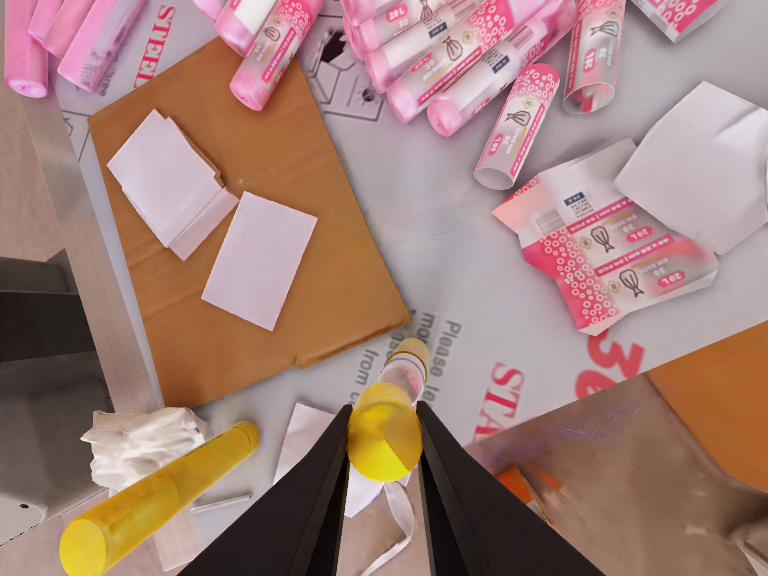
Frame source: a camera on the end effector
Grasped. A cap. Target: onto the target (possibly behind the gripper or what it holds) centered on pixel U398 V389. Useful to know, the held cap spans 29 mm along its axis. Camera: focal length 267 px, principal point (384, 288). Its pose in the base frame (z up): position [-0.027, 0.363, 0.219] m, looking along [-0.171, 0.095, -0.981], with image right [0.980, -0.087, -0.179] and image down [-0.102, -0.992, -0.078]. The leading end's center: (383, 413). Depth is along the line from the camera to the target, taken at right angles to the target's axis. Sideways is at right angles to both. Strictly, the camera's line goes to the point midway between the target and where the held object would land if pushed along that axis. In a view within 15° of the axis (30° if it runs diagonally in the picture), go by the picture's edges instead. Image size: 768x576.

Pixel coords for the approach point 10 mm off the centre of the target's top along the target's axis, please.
(395, 396)

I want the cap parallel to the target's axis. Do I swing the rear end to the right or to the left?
Left

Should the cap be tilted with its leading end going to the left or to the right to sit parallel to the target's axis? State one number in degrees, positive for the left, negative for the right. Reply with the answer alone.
-8

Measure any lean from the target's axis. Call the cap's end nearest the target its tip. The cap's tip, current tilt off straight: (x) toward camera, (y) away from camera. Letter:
y

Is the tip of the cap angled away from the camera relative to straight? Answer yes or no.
yes

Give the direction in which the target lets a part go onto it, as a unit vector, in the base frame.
[0.00, 0.00, -1.00]

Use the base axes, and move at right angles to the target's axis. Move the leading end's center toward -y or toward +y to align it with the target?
+y

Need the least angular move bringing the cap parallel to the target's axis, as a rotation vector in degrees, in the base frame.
[4, -11, 0]

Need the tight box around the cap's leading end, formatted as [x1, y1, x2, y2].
[353, 382, 413, 445]

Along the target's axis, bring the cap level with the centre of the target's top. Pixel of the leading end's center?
(385, 409)

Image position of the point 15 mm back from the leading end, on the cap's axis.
(383, 425)

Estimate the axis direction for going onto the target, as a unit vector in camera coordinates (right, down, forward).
[0.18, 0.08, 0.98]

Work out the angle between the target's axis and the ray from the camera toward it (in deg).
18

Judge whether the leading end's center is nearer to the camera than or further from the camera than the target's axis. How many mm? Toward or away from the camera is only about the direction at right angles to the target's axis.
10.7 mm further

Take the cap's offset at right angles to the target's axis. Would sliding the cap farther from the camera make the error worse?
Yes

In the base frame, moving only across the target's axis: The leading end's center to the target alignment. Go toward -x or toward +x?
+x

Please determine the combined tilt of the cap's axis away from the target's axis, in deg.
12
